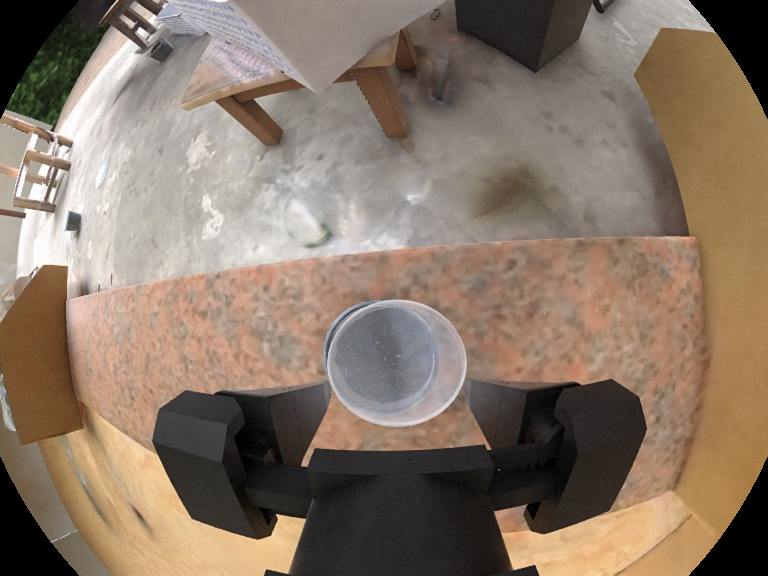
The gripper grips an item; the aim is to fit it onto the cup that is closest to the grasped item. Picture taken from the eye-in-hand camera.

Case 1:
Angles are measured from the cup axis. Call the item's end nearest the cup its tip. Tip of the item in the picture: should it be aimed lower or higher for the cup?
lower
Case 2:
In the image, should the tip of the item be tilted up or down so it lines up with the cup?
down
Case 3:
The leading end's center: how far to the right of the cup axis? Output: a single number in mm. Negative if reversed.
15.3
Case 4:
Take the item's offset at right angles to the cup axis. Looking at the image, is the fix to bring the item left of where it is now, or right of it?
The fix is to bring it left.
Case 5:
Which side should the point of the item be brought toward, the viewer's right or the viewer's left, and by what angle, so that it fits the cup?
The viewer's right, 11°
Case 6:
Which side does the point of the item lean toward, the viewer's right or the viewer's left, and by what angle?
The viewer's left, 11°
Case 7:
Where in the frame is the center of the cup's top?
(377, 360)
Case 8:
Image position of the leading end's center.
(397, 366)
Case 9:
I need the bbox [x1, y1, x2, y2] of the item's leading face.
[329, 299, 464, 422]
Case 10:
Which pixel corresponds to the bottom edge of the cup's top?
(377, 416)
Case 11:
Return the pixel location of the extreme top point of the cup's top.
(377, 299)
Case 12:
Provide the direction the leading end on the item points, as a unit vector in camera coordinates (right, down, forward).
[0.04, -0.16, 0.99]
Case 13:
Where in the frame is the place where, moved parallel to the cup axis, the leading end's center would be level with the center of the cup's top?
(400, 362)
